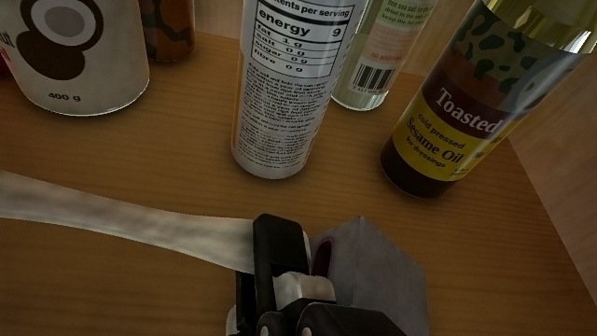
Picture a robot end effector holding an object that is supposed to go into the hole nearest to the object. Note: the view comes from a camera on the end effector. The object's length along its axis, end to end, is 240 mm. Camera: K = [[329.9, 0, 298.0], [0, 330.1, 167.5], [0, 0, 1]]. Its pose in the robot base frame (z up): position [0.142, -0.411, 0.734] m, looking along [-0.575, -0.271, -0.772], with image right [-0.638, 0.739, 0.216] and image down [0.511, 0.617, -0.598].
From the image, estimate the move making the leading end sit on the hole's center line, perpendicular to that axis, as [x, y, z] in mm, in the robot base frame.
[0.9, 3.1, 4.4]

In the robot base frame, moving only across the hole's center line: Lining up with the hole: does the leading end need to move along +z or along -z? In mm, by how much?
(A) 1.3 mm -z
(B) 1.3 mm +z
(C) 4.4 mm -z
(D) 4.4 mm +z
D

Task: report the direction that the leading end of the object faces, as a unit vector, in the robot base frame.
[-0.69, 0.59, -0.42]

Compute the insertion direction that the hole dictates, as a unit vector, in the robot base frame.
[-0.35, 0.80, -0.49]

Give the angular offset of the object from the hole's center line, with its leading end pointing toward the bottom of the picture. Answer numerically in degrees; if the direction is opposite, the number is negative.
-21

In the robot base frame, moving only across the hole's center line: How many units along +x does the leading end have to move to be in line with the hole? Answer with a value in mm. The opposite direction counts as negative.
0.9

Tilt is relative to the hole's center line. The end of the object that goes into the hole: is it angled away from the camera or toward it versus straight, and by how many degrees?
Away from the camera, 11°

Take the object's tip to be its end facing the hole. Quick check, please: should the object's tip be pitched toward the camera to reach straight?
Yes

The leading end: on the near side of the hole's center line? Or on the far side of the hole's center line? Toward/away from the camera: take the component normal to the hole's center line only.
far side

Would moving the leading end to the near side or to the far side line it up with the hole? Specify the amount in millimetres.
5.4 mm to the near side

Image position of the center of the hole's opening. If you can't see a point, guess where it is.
(321, 263)

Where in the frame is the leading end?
(305, 255)

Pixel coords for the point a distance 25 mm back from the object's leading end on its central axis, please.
(256, 247)

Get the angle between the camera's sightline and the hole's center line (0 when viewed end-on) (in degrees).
56

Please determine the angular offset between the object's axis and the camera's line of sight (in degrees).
51

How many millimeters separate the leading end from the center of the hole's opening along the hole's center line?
5.6 mm

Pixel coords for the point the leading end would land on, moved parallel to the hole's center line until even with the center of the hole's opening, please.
(314, 261)

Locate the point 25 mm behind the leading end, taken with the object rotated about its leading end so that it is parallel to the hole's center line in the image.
(262, 223)

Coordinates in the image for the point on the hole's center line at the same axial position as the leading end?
(312, 257)
